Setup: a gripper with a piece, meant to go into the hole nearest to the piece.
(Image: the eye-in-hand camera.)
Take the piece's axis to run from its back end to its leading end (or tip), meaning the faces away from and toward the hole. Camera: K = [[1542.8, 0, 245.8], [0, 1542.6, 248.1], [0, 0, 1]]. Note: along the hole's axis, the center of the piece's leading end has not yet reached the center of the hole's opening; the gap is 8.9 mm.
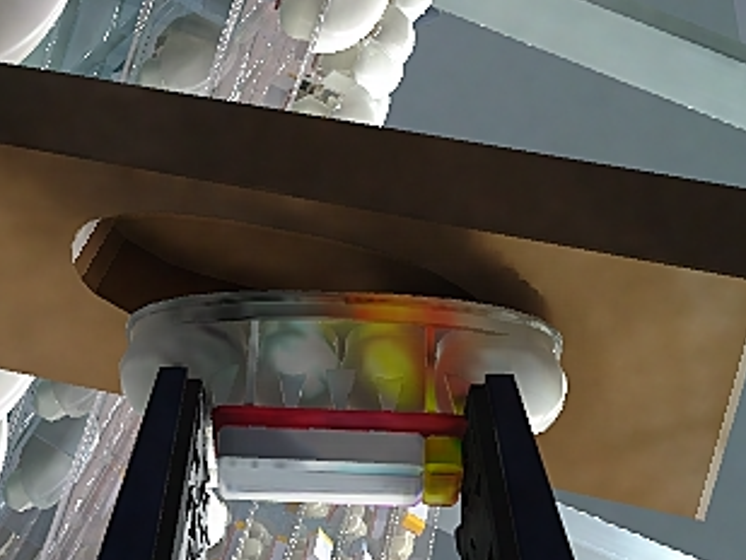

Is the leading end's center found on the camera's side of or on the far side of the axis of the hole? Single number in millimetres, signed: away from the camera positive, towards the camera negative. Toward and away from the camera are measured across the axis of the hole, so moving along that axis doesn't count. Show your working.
Leading end at (342, 338), hole at (274, 294)
Gap along the axis ≈ 8.9 mm
Pushed straight in, it lands at (356, 297)
Its miss has a component of 27.2 px towards the camera
Scale that way ≈ 5.19 px/mm
Offset = 27.2 / 5.19 = 5.2 mm
Answer: -5.2
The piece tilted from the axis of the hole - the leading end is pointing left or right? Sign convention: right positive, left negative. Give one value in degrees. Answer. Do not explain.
-15
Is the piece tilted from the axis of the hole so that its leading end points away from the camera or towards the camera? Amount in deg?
10 degrees towards
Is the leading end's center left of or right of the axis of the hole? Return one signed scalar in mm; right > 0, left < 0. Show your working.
Leading end at (342, 338), hole at (274, 294)
Gap along the axis ≈ 8.9 mm
Pushed straight in, it lands at (356, 297)
Its miss has a component of 77.4 px right
Scale that way ≈ 7.0 px/mm
Offset = 77.4 / 7.0 = 11.1 mm
Answer: 11.1
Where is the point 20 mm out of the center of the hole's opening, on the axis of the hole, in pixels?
(235, 386)
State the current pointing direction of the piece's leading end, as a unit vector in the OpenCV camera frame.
[0.07, -0.78, 0.62]
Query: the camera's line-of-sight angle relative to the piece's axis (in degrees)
55
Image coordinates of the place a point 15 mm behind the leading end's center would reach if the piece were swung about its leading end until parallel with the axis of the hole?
(315, 412)
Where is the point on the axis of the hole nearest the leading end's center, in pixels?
(257, 333)
